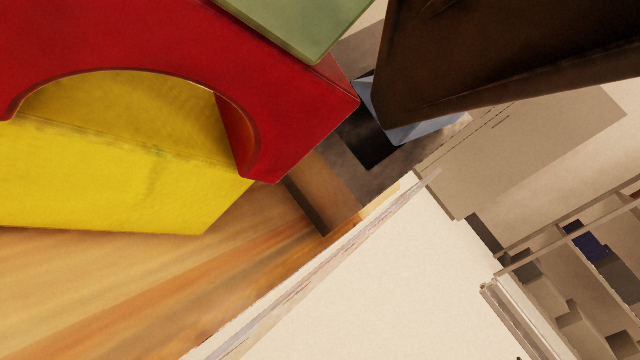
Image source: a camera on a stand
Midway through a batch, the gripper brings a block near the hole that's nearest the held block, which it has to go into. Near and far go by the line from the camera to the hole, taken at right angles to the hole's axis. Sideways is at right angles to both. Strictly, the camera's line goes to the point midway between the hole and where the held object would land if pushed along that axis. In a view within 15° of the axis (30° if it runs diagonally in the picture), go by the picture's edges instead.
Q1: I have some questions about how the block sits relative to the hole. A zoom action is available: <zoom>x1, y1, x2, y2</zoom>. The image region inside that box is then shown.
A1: <zoom>270, 0, 550, 280</zoom>
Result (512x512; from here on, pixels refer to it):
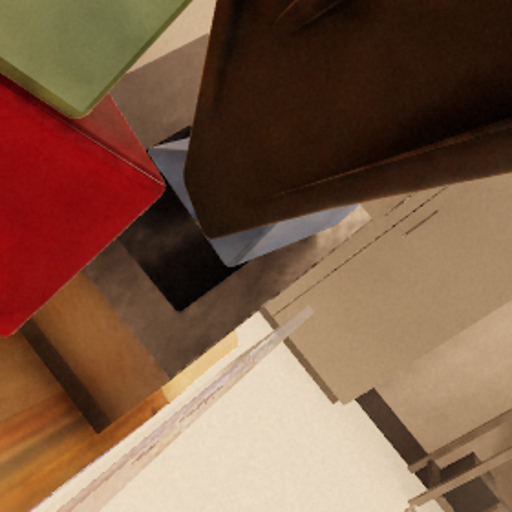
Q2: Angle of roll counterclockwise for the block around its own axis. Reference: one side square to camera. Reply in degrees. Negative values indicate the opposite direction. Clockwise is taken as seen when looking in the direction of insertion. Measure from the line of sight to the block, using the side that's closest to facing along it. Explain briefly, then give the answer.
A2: Across its leading end, its midline runs from [202, 136] to [283, 249]
Square to the camera, that would run from [184, 147] to [300, 235]
So it's rolled about 24° clockwise
=> -24
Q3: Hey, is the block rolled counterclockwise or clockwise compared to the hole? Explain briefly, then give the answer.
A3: Across its leading end, its midline runs from [202, 136] to [283, 249]
Matched to the hole, that would run from [193, 140] to [291, 244]
So it's rolled about 10° clockwise
=> Clockwise
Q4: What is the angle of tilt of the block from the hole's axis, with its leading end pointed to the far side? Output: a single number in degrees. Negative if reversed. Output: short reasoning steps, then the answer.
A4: If it were straight, the block would be seen about 42° from end-on
It's seen about 50° from end-on
Its back end leans 50 - 42 = 8° to the far side, so its leading end points to the near side
=> -8
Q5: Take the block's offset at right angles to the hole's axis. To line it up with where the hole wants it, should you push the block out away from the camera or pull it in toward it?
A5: Pull in
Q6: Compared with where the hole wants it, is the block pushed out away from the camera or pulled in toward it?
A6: Pushed out
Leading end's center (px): [241, 191]
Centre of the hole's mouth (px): [185, 212]
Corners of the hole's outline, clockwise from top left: [77, 189], [191, 123], [285, 234], [178, 313]
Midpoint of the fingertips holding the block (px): [250, 180]
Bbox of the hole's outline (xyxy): [77, 123, 285, 313]
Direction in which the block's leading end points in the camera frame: [-0.30, 0.45, 0.84]
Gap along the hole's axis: 3.1 mm
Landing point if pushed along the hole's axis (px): [234, 199]
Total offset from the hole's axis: 11.6 mm
